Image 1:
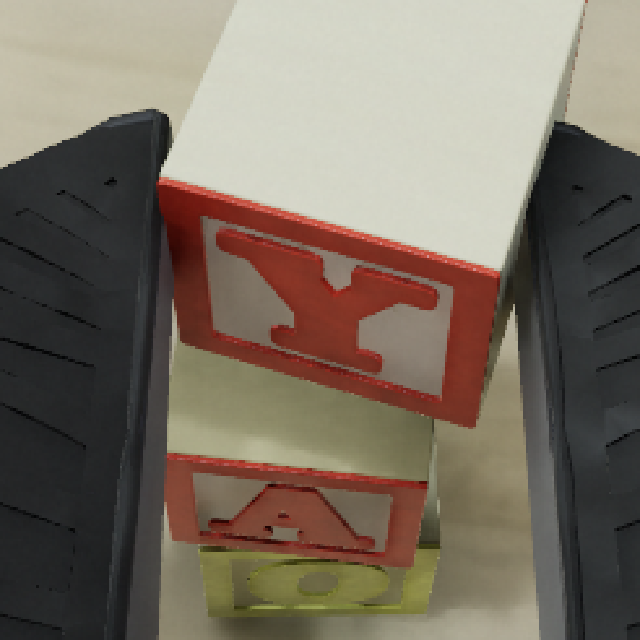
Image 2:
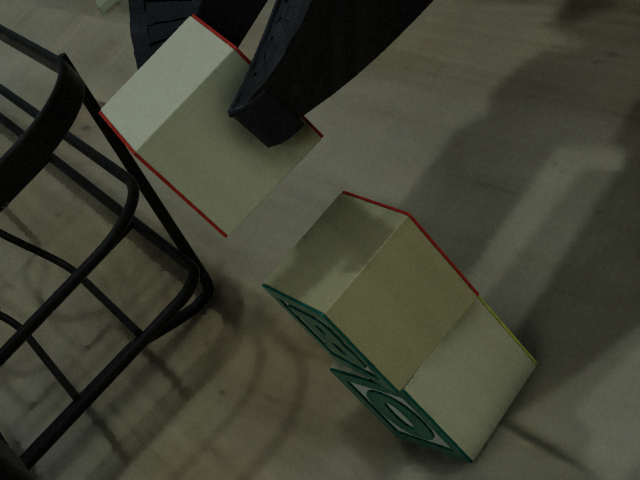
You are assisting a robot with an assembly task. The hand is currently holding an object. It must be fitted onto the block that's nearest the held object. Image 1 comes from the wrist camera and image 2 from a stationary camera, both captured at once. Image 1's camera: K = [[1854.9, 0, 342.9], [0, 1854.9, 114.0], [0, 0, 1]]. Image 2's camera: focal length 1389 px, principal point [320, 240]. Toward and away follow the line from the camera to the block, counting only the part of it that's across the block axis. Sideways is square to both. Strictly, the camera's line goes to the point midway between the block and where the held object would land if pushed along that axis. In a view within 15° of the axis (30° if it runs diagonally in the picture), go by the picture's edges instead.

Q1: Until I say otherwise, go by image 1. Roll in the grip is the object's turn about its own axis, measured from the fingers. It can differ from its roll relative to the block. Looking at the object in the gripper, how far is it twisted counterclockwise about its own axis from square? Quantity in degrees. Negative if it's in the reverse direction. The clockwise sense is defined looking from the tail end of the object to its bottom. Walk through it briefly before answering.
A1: Across its bottom, its midline runs from [232, 213] to [517, 294]
Square in the fingers, that would run from [223, 254] to [521, 252]
So it's rolled about 18° clockwise
=> -18
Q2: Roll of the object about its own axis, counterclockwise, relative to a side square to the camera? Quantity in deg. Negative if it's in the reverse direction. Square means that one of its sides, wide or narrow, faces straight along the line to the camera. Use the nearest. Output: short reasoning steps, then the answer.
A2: Across its bottom, its midline runs from [232, 213] to [517, 294]
Square to the camera, that would run from [224, 247] to [521, 259]
So it's rolled about 15° clockwise
=> -15
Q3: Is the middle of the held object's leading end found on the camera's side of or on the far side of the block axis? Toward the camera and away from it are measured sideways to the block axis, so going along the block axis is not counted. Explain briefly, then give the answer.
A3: Image 1: bottom at [372, 253], block at [308, 343]
Image 2: bottom at [252, 165], block at [332, 249]
Let g be the gap along the axis, d the offset away from image 1's camera, and s the offset to the right in image 1
s ≈ 6.1 mm
In image 1 it looks 8.8 mm out along the axis: 0.4 g + 0.92 d - 0.03 s = 8.8
In image 2 it looks 25.6 mm out along the axis: 0.86 g - 0.15 d + 0.48 s = 25.6
Solving: g = 26.1 mm, d = -1.6 mm
=> Camera's side
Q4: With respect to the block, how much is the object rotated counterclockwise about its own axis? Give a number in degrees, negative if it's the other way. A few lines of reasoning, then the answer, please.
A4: Across its bottom, its midline runs from [232, 213] to [517, 294]
Matched to the block, that would run from [225, 238] to [521, 268]
So it's rolled about 11° clockwise
=> -11
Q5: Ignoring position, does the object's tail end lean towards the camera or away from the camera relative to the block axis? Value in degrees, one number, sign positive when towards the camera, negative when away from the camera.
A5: -4
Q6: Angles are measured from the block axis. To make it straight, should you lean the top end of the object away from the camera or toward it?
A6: toward
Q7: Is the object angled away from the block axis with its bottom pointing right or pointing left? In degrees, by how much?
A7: Right, 1 degree
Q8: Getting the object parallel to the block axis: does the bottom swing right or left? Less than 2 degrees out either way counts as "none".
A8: none
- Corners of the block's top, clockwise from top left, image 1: [197, 207], [453, 235], [429, 490], [153, 458]
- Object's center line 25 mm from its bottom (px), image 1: [378, 110]
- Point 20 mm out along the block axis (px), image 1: [310, 264]
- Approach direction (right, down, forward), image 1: [-0.03, 0.51, 0.86]
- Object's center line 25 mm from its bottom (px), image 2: [176, 92]
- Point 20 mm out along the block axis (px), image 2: [279, 191]
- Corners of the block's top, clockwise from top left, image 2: [342, 189], [410, 212], [321, 316], [259, 285]
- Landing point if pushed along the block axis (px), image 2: [322, 240]
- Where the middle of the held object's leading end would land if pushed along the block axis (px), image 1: [363, 357]
